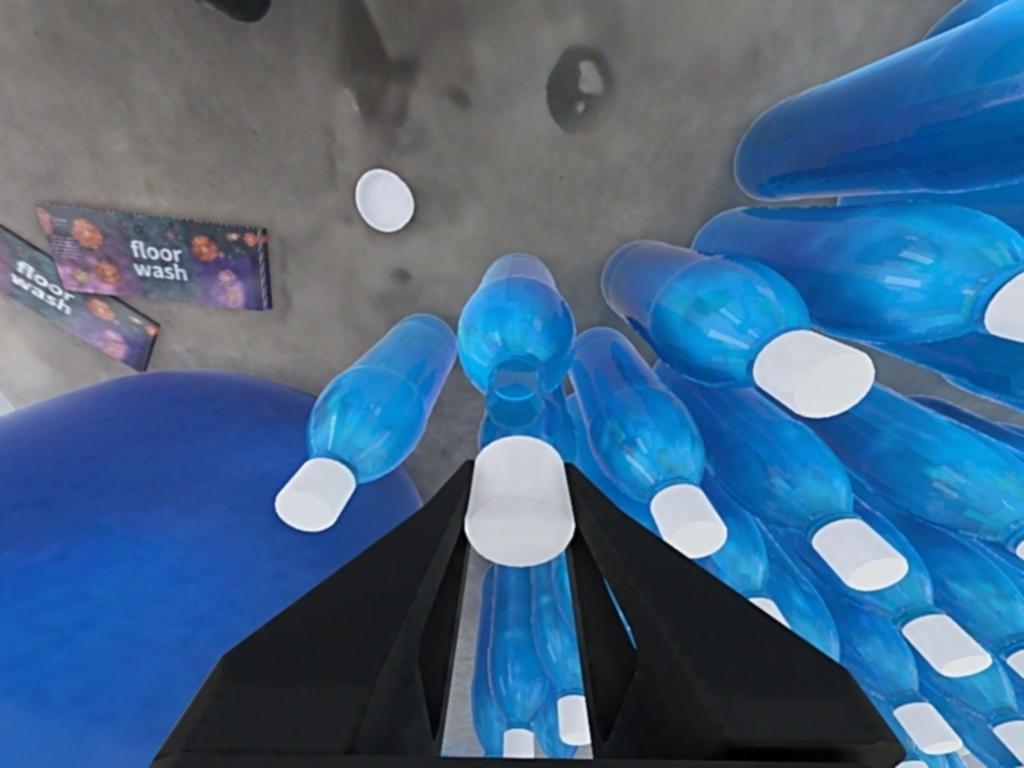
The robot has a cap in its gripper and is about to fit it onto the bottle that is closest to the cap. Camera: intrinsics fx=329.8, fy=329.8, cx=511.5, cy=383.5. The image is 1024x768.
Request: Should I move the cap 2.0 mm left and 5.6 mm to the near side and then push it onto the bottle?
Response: Yes. It's already straight, so go ahead.
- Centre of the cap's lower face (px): [518, 472]
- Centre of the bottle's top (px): [514, 406]
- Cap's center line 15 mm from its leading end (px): [519, 507]
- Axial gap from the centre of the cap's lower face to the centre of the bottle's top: 34.1 mm
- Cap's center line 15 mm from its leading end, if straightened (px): [518, 507]
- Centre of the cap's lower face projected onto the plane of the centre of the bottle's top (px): [519, 417]
